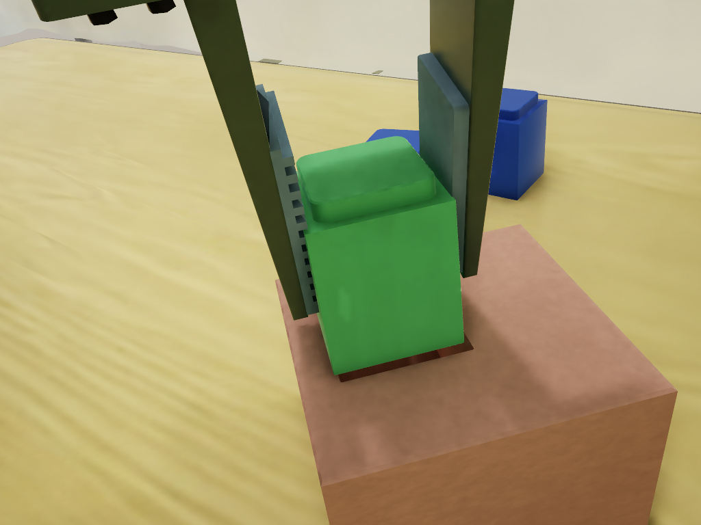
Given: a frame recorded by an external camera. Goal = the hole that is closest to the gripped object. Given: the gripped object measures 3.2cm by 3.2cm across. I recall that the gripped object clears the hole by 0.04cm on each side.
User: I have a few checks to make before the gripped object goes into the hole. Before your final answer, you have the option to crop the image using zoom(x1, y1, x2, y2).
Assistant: zoom(190, 100, 570, 480)
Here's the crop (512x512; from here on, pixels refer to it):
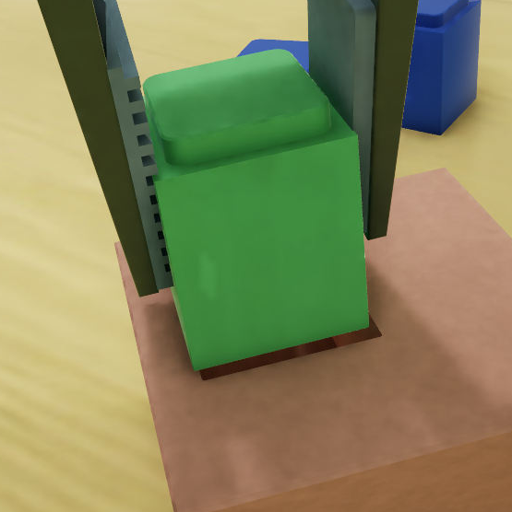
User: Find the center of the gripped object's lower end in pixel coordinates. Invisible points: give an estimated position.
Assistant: (260, 296)
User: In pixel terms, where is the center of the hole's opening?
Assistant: (268, 302)
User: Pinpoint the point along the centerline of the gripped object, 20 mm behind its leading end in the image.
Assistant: (247, 208)
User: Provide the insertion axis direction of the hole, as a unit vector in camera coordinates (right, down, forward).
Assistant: [0.12, 0.83, 0.55]
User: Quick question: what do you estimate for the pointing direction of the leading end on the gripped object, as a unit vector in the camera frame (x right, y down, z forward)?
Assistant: [0.14, 0.83, 0.54]
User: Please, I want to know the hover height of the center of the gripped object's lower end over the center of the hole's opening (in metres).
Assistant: 0.001
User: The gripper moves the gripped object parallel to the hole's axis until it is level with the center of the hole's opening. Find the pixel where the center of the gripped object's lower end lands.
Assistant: (260, 300)
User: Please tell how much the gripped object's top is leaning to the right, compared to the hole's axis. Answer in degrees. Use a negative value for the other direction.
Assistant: -1
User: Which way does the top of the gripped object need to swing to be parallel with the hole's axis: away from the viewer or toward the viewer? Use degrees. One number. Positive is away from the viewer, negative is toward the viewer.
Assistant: -1
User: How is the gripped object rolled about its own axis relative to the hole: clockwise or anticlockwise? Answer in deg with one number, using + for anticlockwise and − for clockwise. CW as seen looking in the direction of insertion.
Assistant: -1
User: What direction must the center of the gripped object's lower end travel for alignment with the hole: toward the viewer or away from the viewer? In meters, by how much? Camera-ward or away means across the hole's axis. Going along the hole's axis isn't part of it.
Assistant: 0.001 m toward
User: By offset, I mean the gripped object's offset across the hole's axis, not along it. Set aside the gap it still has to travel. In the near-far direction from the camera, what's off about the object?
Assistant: It's too far from the camera.
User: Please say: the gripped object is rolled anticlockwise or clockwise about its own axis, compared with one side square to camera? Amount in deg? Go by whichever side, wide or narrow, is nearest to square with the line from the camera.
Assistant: 9 degrees anticlockwise
